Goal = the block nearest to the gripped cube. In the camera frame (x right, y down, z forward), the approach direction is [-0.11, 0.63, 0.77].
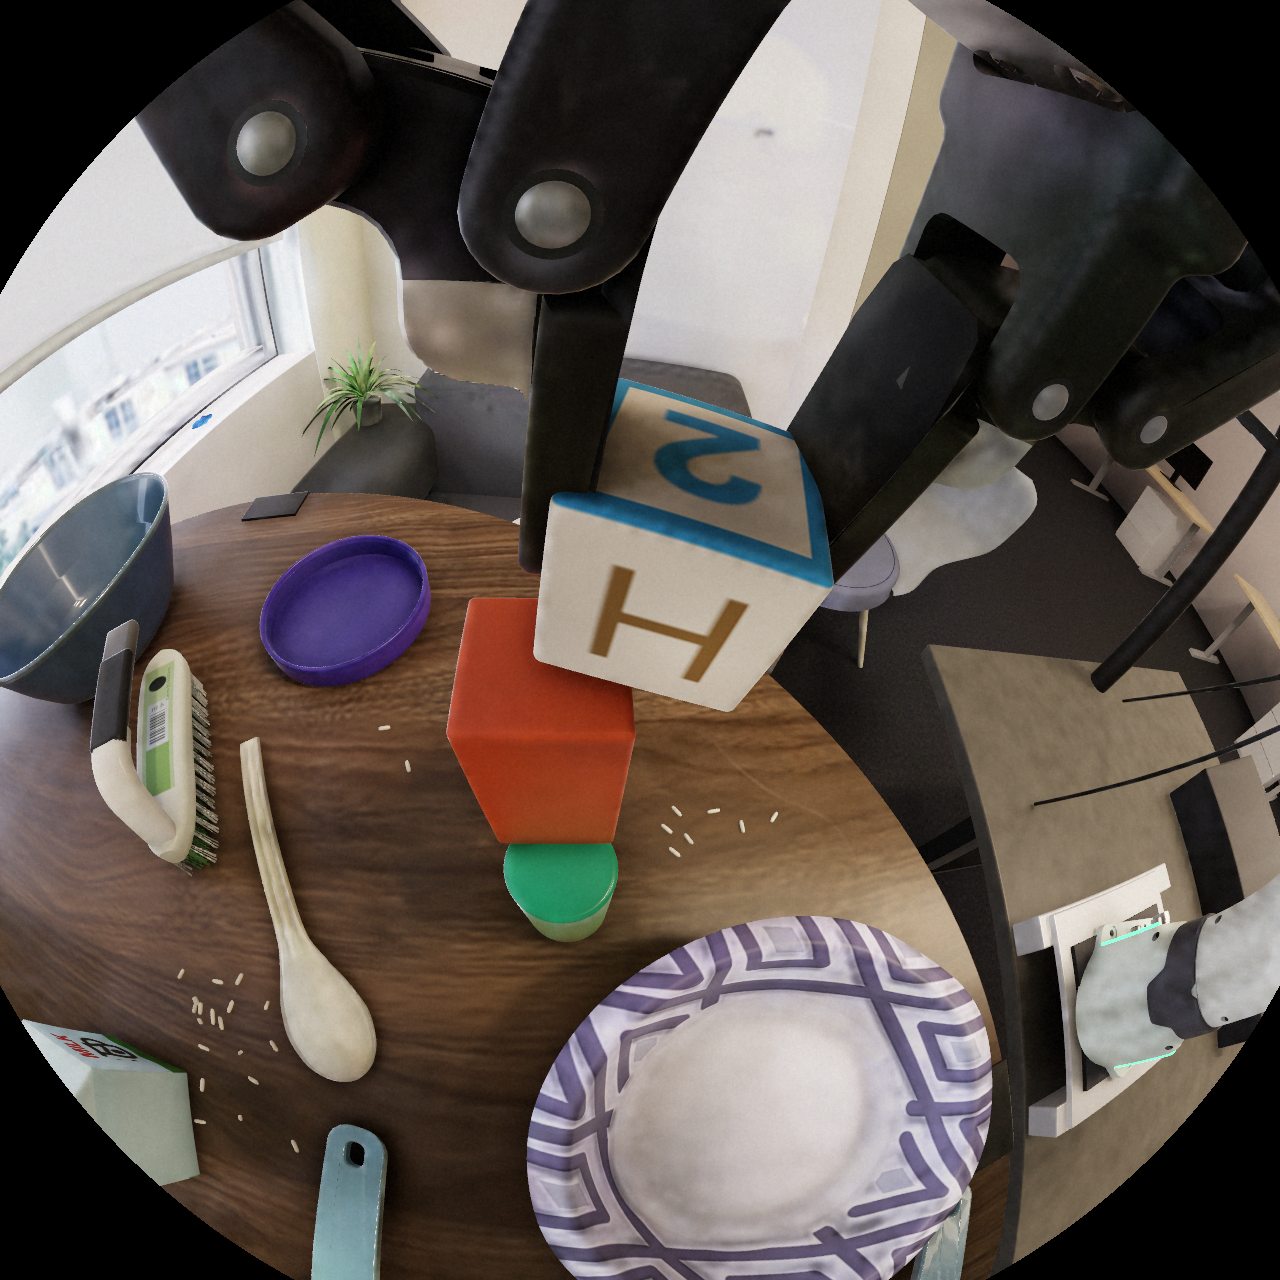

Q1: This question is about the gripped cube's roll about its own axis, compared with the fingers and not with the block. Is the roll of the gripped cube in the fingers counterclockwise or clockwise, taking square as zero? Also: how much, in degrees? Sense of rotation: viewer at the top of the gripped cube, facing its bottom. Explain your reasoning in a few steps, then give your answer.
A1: Across its bottom, its midline runs from (558, 584) to (737, 635)
Square in the fingers, that would run from (555, 602) to (736, 618)
So it's rolled about 13° clockwise
So: 13 degrees clockwise
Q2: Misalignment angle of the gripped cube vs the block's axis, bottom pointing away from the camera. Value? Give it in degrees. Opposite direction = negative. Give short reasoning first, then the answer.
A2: Bottom at (649, 610)
30 mm back along its center line: (709, 461)
If it were straight, that would be at (679, 445)
The difference has a component of 10.3 px closer to the camera
At about 4.09 px/mm, that's 10.3 / 4.09 = 2.5 mm
Its top leans asin(2.5 / 30) = 5° that way, so its bottom points farther from the camera
So: 5
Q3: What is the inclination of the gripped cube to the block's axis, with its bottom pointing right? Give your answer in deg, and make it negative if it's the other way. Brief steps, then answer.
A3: Bottom at (649, 610)
30 mm back along its center line: (709, 461)
If it were straight, that would be at (679, 445)
The difference has a component of 29.3 px right
At about 8.2 px/mm, that's 29.3 / 8.2 = 3.6 mm
Its top leans asin(3.6 / 30) = 7° that way, so its bottom points left
So: -7
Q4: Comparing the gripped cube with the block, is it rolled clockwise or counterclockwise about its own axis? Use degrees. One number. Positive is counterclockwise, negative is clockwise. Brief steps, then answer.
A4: Across its bottom, its midline runs from (558, 584) to (737, 635)
Matched to the block, that would run from (555, 601) to (736, 619)
So it's rolled about 13° clockwise
So: -13
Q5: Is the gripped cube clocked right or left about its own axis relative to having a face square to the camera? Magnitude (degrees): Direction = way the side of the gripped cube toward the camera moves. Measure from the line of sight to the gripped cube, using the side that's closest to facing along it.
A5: 8 degrees right
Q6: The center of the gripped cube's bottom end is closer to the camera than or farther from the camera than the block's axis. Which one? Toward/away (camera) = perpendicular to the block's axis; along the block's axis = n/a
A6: farther
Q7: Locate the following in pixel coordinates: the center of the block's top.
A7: (542, 659)
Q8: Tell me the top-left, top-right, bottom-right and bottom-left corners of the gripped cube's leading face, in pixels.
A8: (581, 524), (741, 571), (731, 716), (530, 662)
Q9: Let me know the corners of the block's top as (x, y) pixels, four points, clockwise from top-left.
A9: (468, 594), (626, 596), (637, 738), (442, 736)
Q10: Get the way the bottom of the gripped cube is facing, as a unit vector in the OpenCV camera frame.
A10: [-0.22, 0.55, 0.80]
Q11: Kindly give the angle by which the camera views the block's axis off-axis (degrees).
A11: 37
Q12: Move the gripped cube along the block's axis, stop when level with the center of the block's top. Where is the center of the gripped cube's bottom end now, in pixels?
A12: (644, 641)
